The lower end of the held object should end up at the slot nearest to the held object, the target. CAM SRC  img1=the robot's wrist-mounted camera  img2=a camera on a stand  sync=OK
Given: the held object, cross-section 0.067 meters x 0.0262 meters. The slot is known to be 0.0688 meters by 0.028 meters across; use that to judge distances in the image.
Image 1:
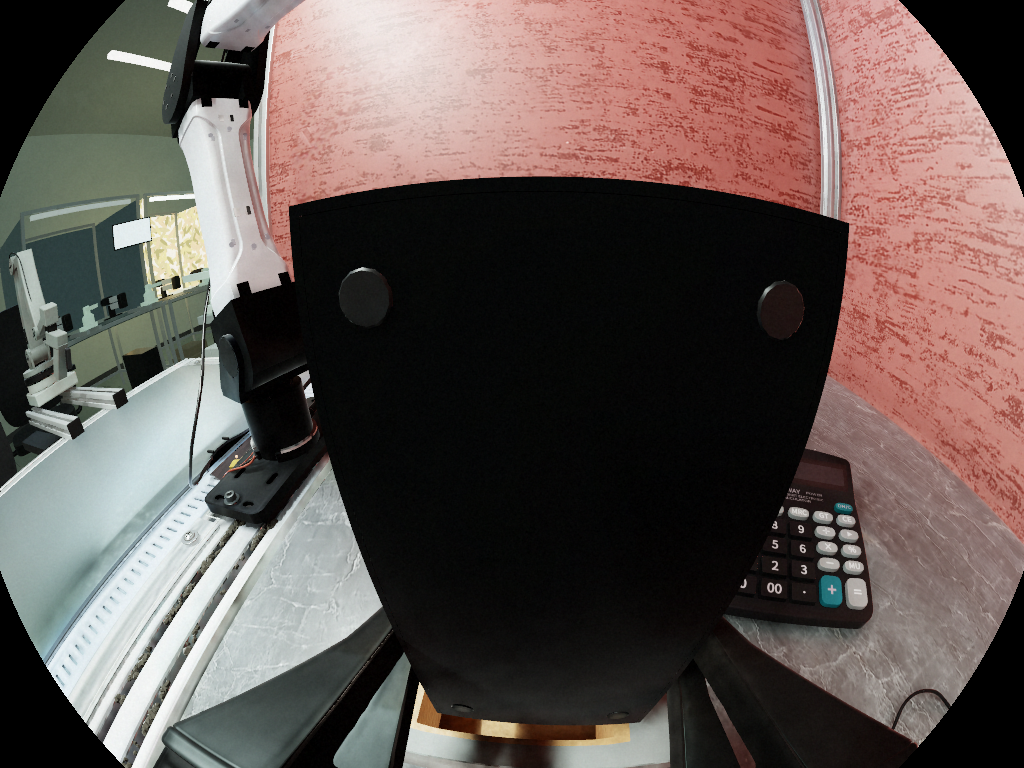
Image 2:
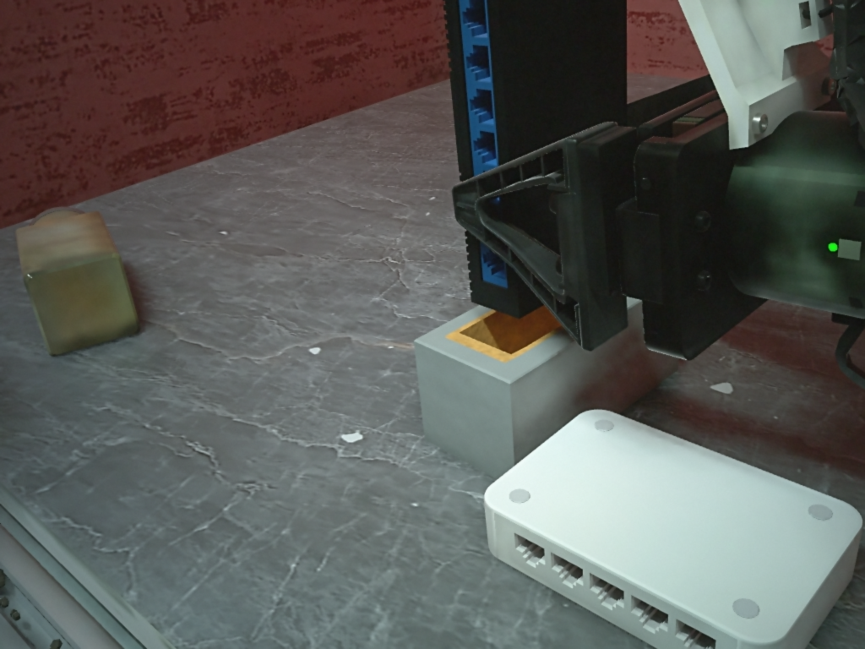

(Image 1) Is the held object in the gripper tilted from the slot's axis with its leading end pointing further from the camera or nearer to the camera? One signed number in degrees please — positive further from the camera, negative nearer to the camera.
-1

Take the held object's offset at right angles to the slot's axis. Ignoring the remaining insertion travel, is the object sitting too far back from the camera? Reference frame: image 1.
Yes.

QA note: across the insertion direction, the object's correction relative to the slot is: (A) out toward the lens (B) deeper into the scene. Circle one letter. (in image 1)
A

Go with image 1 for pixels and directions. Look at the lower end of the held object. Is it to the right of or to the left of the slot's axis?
Right

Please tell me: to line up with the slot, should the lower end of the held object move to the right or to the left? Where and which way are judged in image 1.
Left

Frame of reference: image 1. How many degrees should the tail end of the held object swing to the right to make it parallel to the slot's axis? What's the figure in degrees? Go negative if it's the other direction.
0
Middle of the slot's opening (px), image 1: (517, 704)
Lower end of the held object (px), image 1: (540, 692)
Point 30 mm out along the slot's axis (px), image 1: (516, 677)
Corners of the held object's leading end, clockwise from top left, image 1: (451, 653), (634, 661), (639, 722), (437, 712)
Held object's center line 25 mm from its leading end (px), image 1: (544, 664)
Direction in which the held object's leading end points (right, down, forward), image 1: [0.01, 0.92, 0.38]
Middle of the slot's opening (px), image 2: (543, 309)
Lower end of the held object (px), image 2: (551, 279)
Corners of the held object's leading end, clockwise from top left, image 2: (470, 301), (578, 245), (627, 257), (519, 319)
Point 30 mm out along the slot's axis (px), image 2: (541, 239)
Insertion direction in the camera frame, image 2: [0.09, 0.88, 0.47]
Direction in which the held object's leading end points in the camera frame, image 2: [0.11, 0.88, 0.45]
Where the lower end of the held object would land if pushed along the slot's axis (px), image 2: (551, 300)
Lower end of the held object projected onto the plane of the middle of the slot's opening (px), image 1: (539, 700)
